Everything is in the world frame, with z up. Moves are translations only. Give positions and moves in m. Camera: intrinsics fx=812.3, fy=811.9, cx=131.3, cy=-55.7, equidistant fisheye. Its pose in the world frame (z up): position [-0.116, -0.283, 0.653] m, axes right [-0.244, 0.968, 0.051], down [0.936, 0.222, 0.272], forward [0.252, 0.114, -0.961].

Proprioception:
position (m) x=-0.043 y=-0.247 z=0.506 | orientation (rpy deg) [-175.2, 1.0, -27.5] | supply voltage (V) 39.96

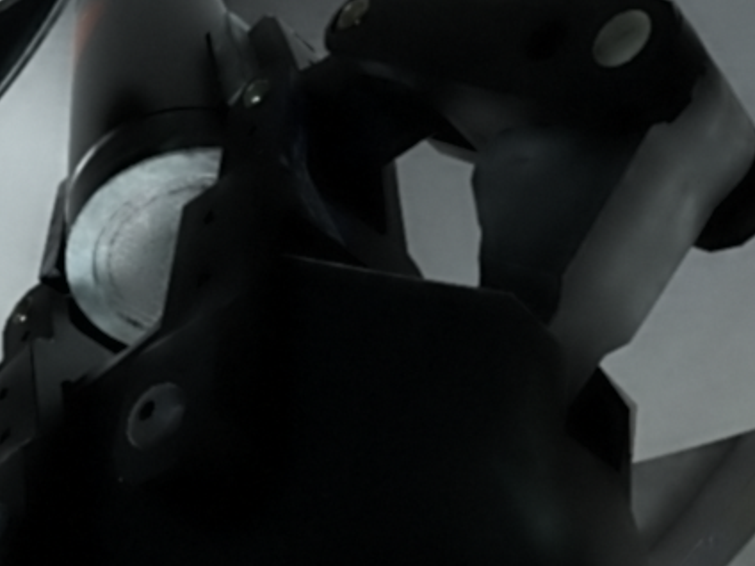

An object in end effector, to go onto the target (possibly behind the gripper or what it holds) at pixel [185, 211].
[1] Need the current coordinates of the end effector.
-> x=-0.043 y=-0.247 z=0.506
